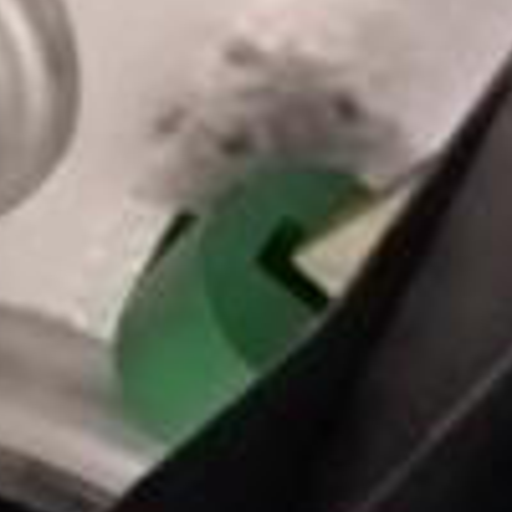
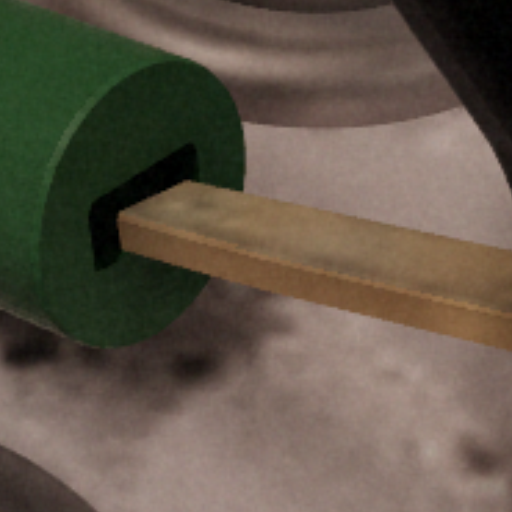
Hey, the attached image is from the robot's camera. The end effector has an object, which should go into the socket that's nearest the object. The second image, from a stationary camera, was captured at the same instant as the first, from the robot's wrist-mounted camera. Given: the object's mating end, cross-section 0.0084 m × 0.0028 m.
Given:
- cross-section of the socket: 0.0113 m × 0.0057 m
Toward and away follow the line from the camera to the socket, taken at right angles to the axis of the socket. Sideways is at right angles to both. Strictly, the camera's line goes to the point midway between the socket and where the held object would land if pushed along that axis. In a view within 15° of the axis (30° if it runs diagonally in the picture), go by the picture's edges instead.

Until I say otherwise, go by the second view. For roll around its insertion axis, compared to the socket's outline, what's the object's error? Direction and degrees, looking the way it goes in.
Clockwise 6°
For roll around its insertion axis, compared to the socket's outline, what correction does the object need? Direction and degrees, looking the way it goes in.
Counterclockwise 6°
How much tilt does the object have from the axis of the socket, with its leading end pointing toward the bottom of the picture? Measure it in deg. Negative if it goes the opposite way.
6
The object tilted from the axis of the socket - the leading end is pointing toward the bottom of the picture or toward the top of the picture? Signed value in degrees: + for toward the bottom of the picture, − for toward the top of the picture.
6
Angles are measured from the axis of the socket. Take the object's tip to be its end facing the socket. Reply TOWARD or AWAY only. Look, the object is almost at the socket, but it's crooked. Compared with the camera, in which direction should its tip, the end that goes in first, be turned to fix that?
TOWARD
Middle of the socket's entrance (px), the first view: (320, 278)
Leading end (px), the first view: (331, 276)
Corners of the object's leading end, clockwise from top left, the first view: (308, 233), (372, 296), (353, 319), (288, 256)
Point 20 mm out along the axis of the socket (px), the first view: (436, 191)
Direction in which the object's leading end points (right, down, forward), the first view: [-0.37, 0.32, 0.87]
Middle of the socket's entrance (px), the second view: (146, 206)
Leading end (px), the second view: (156, 213)
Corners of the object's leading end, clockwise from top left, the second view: (115, 213), (191, 178), (196, 213), (120, 249)
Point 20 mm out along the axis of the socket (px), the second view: (361, 290)
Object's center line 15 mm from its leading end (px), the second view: (310, 250)
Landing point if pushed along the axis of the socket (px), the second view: (142, 208)
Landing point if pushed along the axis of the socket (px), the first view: (324, 281)
